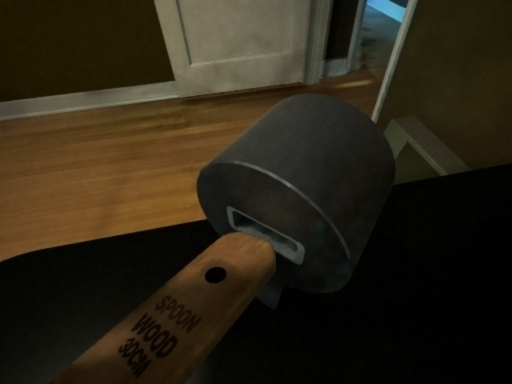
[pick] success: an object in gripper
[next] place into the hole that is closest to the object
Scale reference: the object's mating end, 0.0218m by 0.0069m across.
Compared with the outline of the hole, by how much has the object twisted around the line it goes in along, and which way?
Anticlockwise, 12.0°.
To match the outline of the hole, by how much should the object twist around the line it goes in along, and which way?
Clockwise, 12.0°.
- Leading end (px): [257, 242]
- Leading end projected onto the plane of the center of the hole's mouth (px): [263, 235]
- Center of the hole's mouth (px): [263, 234]
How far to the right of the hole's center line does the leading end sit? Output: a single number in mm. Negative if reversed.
0.0
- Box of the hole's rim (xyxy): [231, 208, 298, 261]
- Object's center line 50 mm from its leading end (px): [125, 373]
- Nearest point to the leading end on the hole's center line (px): [257, 242]
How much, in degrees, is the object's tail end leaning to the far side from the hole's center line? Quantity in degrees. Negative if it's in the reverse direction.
-13.9
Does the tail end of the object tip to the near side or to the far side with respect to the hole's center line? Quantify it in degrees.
Near side, 13.9°
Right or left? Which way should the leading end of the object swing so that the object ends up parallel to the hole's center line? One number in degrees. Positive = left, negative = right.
6.2
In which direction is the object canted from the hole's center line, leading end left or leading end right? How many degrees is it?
Right, 6.2°
